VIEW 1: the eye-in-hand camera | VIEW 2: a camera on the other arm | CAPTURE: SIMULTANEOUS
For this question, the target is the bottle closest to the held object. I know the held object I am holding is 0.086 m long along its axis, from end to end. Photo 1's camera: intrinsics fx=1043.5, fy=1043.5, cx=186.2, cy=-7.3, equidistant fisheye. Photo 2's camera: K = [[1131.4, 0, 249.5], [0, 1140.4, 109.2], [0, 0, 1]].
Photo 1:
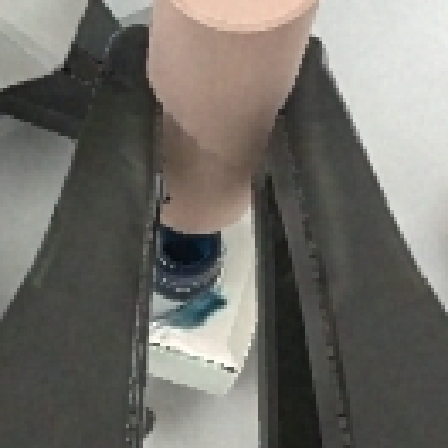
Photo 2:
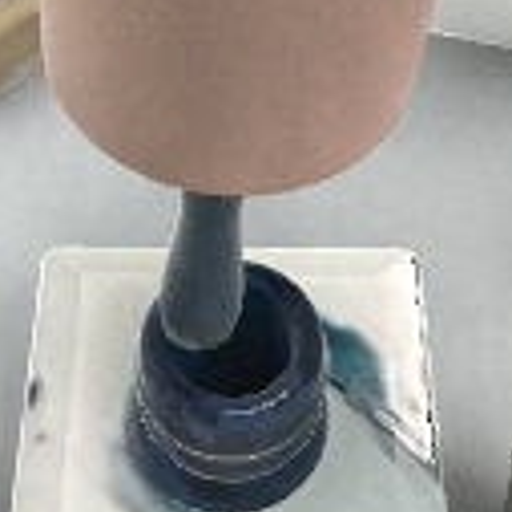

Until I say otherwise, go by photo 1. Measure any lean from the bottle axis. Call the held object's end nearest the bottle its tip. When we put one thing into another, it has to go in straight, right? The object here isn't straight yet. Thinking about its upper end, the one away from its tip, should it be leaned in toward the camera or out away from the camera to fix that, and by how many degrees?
Out away from the camera, 4 degrees.
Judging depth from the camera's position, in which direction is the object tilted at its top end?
Toward the camera's position
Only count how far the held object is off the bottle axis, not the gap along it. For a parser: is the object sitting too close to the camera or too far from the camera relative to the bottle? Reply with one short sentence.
It is too far from the camera.
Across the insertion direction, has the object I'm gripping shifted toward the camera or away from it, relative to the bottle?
It has shifted away from the camera.
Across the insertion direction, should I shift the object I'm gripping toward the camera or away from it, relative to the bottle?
I should shift it toward the camera.
